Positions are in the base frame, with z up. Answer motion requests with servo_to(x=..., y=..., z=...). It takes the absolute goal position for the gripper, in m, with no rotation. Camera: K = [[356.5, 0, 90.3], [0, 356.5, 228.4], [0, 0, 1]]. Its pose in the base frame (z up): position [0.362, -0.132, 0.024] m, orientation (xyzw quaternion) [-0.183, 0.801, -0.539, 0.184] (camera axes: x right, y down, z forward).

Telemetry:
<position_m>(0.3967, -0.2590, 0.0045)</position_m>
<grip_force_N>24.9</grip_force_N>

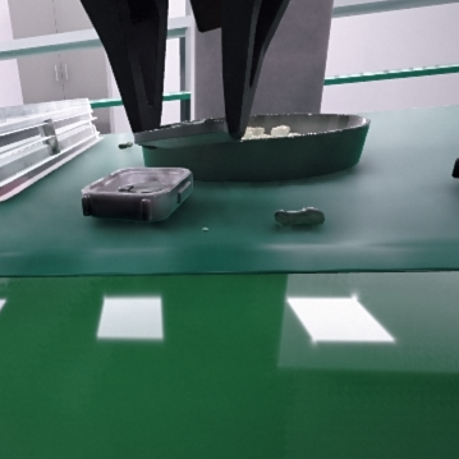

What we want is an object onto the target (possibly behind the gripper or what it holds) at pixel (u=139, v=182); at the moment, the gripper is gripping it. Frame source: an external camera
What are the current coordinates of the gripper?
(0.3967, -0.2590, 0.0045)
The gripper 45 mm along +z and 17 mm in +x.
servo_to(x=0.4137, y=-0.2590, z=0.0495)
